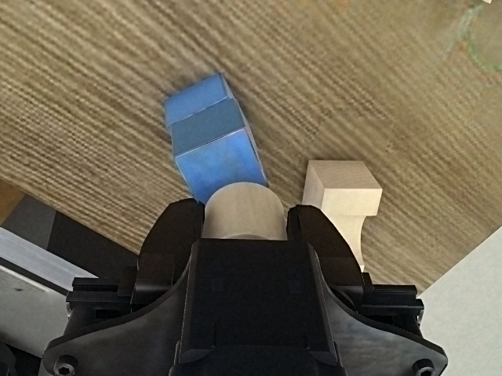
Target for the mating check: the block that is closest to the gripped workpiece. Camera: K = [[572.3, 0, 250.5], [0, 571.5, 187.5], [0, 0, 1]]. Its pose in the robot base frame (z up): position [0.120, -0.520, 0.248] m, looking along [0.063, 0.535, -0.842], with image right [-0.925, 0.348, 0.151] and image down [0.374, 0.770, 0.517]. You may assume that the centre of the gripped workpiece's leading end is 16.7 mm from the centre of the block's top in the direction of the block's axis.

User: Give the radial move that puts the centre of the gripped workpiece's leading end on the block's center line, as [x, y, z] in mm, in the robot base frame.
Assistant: [2.2, -10.2, 0.0]
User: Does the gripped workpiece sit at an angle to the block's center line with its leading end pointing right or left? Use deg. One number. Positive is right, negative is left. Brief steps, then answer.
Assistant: Leading end at (244, 214)
10 mm back along its center line: (244, 231)
If it were straight, that would be at (248, 230)
The difference has a component of 3.7 px left
At about 2.83 px/mm, that's 3.7 / 2.83 = 1.3 mm
Its tail end leans asin(1.3 / 10) = 7° that way, so its leading end points right
Answer: 7
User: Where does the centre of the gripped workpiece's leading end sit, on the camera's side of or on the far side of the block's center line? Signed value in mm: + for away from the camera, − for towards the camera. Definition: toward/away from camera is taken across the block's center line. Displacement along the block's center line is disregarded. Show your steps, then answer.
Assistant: Leading end at (244, 214), block at (223, 173)
Gap along the axis ≈ 16.7 mm
Pushed straight on, it lands at (238, 191)
Its miss has a component of 21.1 px away from the camera
Scale that way ≈ 2.2 px/mm
Offset = 21.1 / 2.2 = 9.6 mm
Answer: 9.6
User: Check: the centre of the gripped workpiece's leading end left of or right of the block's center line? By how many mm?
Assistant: right, 4.0 mm
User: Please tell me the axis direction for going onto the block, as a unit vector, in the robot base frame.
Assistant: [0.00, 0.00, -1.00]
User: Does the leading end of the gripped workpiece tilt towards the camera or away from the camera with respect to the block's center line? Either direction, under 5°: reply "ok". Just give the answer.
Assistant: ok
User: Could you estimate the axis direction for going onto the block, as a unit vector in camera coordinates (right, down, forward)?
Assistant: [-0.15, -0.52, 0.84]
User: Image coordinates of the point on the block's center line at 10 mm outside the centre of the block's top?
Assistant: (226, 186)
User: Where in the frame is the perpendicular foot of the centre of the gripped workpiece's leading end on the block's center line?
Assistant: (228, 196)
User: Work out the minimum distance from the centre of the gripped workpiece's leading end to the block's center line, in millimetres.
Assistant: 10.4 mm
